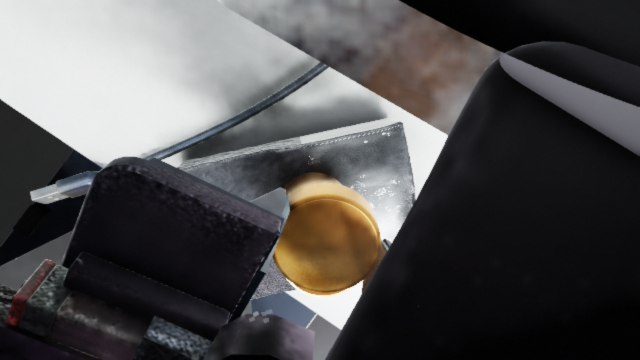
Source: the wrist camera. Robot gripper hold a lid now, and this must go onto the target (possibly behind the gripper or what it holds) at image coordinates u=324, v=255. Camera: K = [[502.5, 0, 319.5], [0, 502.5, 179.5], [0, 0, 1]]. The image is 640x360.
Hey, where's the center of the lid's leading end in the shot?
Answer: (325, 231)
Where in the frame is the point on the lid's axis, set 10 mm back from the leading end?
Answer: (325, 246)
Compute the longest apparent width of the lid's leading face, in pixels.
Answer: 105 px
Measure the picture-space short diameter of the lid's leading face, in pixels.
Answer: 93 px
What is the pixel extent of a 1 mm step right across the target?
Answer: 3.0
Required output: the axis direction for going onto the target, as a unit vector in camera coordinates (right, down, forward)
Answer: [-0.07, -0.20, 0.98]
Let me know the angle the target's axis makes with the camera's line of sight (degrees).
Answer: 21 degrees
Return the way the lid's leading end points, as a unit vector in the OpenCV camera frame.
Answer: [0.00, -0.36, 0.93]
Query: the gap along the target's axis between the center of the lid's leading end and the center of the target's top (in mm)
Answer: 6 mm
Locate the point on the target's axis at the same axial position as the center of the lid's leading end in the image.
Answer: (326, 261)
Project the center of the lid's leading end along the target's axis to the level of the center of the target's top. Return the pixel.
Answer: (323, 226)
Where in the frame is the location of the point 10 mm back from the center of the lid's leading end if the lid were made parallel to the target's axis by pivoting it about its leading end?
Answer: (328, 241)
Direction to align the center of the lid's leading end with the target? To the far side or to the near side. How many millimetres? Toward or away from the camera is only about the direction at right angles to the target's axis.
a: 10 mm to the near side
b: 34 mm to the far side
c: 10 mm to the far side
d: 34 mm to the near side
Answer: c
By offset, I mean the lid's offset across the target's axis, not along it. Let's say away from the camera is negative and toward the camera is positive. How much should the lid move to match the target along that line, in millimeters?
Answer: -10 mm
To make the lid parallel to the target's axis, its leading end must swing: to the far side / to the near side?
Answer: Far side
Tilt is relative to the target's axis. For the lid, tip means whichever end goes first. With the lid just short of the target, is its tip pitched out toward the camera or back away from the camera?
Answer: Out toward the camera
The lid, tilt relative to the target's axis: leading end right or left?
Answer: Right
